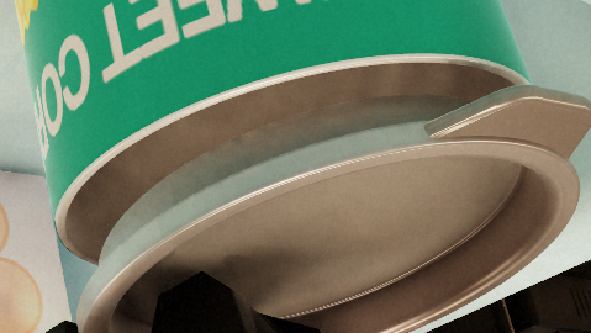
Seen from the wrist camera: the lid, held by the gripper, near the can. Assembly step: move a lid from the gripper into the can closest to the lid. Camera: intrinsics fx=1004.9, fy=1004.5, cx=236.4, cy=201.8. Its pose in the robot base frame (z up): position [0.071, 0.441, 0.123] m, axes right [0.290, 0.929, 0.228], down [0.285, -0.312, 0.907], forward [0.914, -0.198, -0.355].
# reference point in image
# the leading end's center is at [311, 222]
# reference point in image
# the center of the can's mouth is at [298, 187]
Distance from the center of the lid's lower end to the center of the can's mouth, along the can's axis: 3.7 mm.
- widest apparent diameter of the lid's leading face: 444 px
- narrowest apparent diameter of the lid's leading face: 182 px
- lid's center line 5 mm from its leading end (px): [323, 257]
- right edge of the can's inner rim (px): [528, 123]
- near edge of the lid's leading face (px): [281, 117]
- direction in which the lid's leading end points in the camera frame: [-0.27, -0.86, 0.44]
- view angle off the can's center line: 69 degrees
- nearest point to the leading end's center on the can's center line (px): [306, 214]
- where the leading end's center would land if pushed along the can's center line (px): [304, 196]
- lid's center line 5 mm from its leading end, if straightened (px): [321, 259]
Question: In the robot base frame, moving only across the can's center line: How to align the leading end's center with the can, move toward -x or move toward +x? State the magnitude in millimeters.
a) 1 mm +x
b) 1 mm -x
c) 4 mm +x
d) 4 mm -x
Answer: d
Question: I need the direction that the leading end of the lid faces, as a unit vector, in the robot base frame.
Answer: [0.08, -0.07, -0.99]
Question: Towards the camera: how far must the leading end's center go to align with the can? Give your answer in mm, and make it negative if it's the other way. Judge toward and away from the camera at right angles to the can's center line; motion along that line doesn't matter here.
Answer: 4
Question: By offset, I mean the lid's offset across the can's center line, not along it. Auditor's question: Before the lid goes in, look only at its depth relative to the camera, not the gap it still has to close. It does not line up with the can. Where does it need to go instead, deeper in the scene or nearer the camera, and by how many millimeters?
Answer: Nearer the camera, 4 mm
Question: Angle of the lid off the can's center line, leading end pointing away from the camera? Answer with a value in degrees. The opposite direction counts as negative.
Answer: 5
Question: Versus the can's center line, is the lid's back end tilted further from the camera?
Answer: no
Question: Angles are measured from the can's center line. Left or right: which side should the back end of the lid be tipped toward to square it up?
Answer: Left
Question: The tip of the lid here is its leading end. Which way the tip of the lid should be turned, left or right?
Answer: It should be turned to the right.
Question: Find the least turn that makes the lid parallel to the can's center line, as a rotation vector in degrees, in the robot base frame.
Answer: [4, 5, 0]
